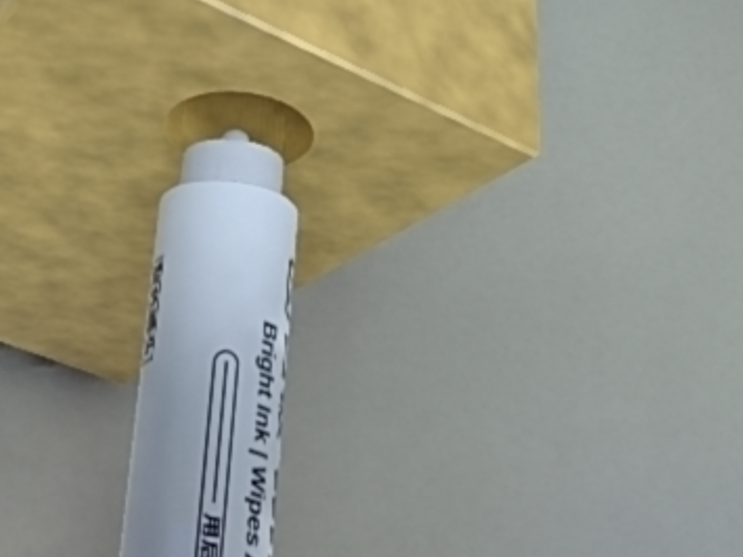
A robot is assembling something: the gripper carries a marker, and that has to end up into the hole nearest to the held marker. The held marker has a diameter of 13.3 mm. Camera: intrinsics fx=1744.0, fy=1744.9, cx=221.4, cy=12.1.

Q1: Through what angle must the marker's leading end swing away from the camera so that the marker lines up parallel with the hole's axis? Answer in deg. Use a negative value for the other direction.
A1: +7
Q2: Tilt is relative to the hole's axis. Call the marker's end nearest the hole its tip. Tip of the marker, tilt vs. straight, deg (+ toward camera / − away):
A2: 7°
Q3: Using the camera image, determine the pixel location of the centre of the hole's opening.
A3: (238, 132)
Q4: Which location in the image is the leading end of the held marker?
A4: (236, 130)
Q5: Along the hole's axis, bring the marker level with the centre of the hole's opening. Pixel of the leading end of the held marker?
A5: (238, 110)
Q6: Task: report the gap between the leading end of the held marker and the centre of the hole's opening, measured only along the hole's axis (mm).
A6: 2
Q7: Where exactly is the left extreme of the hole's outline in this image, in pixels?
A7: (163, 125)
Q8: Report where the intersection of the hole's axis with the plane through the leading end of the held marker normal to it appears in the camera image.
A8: (236, 152)
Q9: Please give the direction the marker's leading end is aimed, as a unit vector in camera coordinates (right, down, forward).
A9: [0.09, -0.88, 0.47]
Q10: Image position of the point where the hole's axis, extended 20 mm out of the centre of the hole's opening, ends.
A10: (222, 311)
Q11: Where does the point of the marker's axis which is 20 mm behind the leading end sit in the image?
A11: (218, 324)
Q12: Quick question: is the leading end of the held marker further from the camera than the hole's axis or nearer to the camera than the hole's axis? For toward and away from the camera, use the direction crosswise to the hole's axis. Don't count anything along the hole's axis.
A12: nearer
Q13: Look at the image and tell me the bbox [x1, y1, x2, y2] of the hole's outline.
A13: [163, 90, 313, 171]
